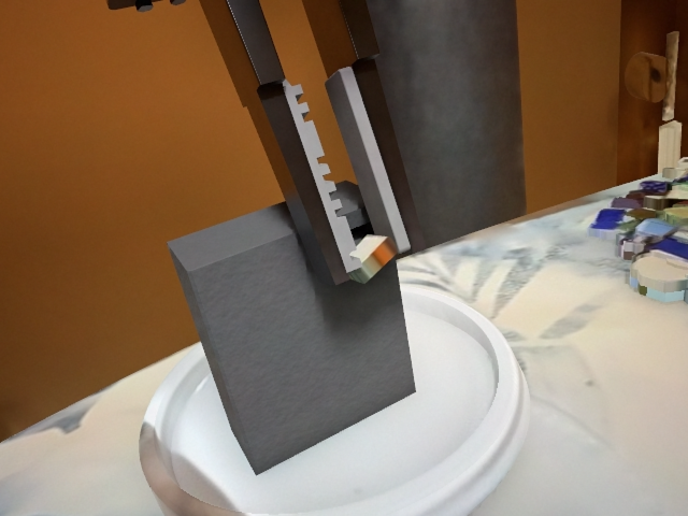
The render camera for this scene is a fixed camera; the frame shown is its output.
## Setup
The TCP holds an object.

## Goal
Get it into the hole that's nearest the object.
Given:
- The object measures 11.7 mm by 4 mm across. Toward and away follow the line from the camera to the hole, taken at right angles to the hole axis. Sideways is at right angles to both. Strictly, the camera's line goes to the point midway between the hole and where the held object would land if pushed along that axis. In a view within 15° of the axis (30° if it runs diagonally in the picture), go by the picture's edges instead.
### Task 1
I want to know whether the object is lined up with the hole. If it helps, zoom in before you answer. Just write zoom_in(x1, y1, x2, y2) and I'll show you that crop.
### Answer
zoom_in(290, 210, 400, 320)
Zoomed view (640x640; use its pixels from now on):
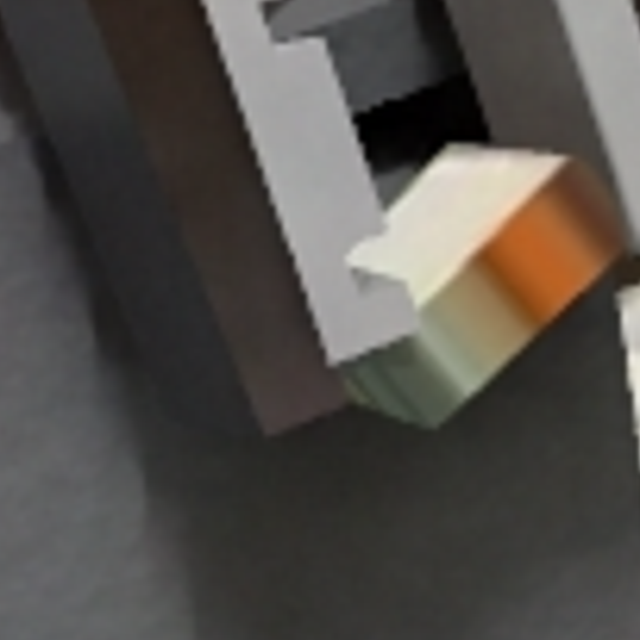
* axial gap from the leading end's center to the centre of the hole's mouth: 4 mm
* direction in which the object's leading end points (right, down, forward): [-0.33, -0.08, 0.94]
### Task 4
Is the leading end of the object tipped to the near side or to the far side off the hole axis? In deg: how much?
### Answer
far side, 15°
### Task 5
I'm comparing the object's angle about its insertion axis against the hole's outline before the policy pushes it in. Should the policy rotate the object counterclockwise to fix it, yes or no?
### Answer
No.
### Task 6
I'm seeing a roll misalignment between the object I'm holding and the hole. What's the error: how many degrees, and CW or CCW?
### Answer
23° CCW
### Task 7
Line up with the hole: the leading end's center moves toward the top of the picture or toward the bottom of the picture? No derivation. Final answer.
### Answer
up
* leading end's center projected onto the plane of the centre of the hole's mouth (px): (339, 237)
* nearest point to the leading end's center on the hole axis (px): (416, 185)
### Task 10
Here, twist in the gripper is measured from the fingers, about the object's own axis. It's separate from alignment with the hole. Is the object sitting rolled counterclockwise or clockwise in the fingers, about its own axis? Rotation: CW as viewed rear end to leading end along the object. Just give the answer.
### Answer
counterclockwise
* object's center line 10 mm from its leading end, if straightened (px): (500, 341)
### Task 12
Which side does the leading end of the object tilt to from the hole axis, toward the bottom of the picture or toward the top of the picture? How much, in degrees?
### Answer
down, 8°
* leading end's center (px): (383, 265)
